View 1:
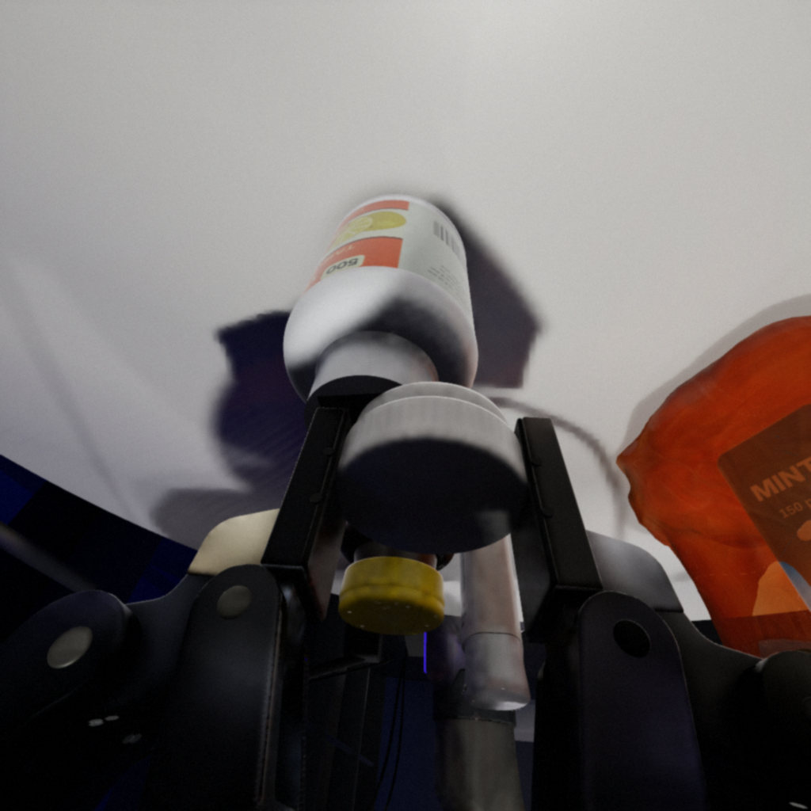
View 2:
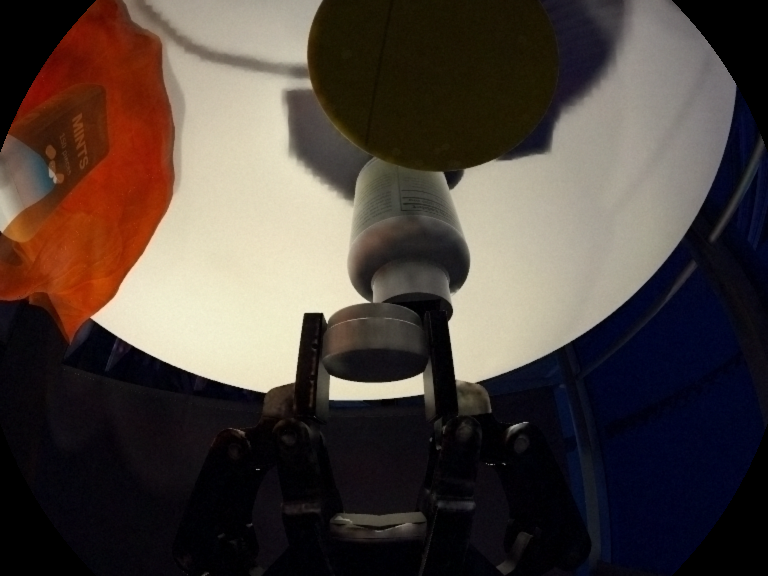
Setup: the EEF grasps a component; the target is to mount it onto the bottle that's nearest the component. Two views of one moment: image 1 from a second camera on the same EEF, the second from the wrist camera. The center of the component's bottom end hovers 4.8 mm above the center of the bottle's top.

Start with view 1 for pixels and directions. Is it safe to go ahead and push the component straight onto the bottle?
Not yet. Tilt the component's tail end 3° to the far side, pivoting on its leading end. Shift the component 15.2 mm left and 1.2 mm to the far side. Then push it straight on.

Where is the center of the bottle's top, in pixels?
(369,426)

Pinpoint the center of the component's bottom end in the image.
(431,444)

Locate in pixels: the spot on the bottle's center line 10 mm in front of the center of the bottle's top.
(363,458)

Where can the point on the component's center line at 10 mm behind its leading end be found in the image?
(430,477)

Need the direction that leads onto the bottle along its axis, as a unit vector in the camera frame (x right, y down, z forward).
[0.06, -0.68, 0.73]

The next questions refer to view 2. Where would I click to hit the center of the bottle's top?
(413,316)

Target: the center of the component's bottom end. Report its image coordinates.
(374,327)

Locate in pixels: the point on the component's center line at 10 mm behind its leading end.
(374,351)

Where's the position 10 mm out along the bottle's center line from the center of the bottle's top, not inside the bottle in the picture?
(415,338)

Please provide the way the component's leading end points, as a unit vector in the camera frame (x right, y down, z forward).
[-0.03, -0.82, 0.57]

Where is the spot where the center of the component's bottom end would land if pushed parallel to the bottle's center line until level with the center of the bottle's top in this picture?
(374,316)

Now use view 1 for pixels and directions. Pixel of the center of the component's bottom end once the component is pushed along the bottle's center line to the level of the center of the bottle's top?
(431,429)

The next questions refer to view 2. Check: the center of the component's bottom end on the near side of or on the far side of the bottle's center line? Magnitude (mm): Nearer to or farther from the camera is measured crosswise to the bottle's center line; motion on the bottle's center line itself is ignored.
0.8 mm to the near side
